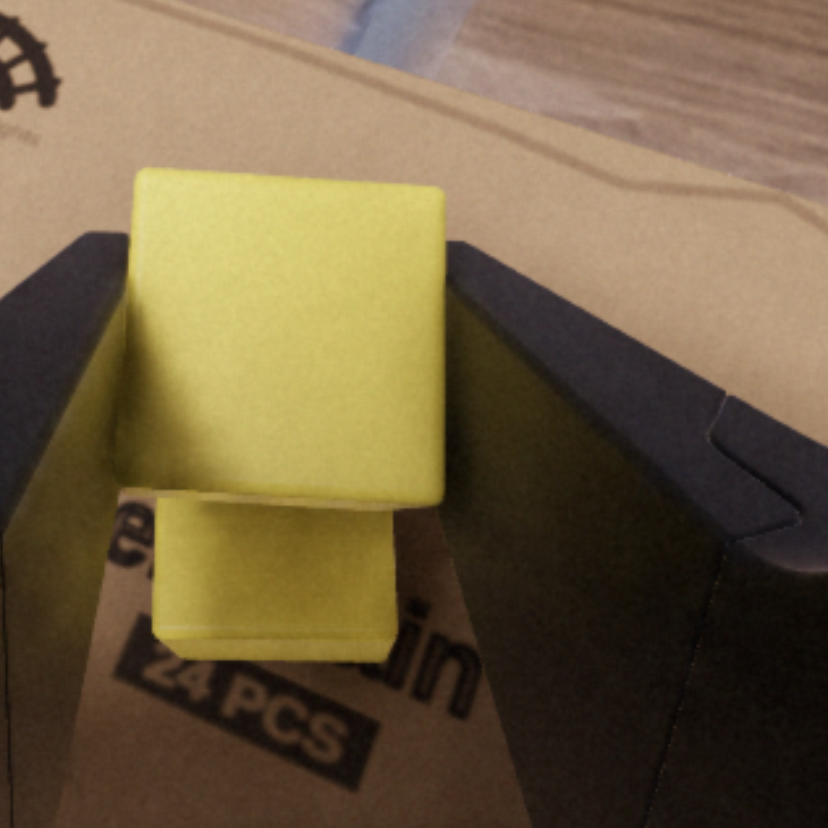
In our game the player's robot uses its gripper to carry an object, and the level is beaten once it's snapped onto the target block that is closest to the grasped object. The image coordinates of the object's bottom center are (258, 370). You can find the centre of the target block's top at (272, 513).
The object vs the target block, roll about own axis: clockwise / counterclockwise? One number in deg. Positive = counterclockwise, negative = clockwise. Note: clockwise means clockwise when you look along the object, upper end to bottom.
-2
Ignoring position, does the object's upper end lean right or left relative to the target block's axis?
Right
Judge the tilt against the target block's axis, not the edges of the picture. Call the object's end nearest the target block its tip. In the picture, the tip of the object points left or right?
left
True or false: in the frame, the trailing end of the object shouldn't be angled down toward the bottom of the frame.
True
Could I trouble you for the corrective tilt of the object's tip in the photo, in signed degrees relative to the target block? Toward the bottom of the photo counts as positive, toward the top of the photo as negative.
+10°
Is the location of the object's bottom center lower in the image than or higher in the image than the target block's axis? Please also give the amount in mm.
Higher, 11 mm
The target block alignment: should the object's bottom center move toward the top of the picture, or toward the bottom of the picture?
Down
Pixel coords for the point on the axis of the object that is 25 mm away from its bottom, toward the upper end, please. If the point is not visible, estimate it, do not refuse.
(286, 330)
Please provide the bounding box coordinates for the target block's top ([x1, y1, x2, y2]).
[148, 396, 399, 642]
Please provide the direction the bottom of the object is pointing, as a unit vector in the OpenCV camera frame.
[-0.04, 0.26, 0.97]
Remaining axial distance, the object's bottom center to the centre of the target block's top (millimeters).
Unclear from nearly end-on: probably 12 to 26 mm. A look from the side would help.
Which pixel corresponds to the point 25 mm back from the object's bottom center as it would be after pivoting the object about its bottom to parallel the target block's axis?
(242, 275)
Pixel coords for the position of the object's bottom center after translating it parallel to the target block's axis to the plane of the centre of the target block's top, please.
(267, 417)
